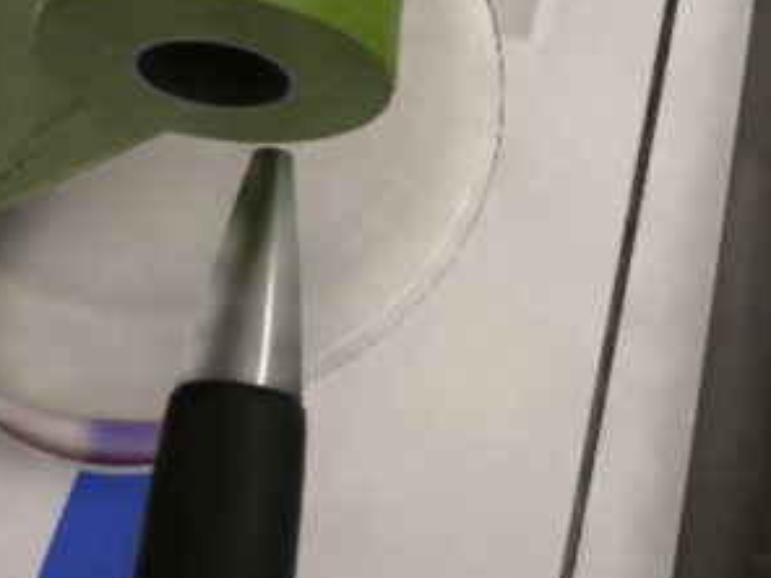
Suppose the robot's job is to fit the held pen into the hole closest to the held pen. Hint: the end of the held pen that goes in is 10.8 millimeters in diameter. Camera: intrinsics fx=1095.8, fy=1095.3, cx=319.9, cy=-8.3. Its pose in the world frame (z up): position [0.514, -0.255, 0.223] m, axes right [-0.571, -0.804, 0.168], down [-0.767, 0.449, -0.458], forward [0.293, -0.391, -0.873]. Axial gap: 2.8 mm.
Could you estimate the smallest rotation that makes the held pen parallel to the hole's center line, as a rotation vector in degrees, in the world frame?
[-3, -3, 0]
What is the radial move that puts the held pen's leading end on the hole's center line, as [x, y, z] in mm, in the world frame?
[4.0, 4.5, 7.4]
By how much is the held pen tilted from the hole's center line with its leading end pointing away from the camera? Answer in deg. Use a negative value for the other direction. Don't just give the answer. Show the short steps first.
If it were straight, the held pen would be seen about 70° from end-on
It's seen about 66° from end-on
Its tail end leans 70 - 66 = 4° towards the camera, so its leading end points away from the camera
So: 4
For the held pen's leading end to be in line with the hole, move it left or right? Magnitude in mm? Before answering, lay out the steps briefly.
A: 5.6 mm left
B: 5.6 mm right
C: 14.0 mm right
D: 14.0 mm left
Leading end at (273, 155), hole at (213, 76)
Gap along the axis ≈ 2.8 mm
Pushed straight in, it lands at (277, 123)
Its miss has a component of 70.4 px right
Scale that way ≈ 12.65 px/mm
Offset = 70.4 / 12.65 = 5.6 mm
So: A
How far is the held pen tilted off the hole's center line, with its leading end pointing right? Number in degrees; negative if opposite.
0
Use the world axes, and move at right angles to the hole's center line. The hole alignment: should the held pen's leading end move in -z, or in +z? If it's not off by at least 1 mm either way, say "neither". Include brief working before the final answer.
Move right ≈ -5.6 mm, along [-0.66, -0.75, 0.05]
Move away from the camera ≈ -7.7 mm, along [-0.03, -0.04, -1.00]
z: -5.6 × 0.05 + -7.7 × -1.0 = 7.4 mm
So: +z
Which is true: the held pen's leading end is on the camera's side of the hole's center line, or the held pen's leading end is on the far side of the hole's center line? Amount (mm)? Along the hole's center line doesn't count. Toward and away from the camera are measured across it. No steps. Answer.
Far side, 7.7 mm
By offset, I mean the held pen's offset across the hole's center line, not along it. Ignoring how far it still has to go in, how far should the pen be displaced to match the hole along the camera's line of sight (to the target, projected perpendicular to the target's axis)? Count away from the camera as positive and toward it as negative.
-7.7 mm
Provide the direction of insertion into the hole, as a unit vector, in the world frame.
[0.75, -0.67, 0.00]
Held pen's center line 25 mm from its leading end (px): (227, 488)
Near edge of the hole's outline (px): (215, 42)
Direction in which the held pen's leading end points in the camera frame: [0.10, -0.83, 0.54]
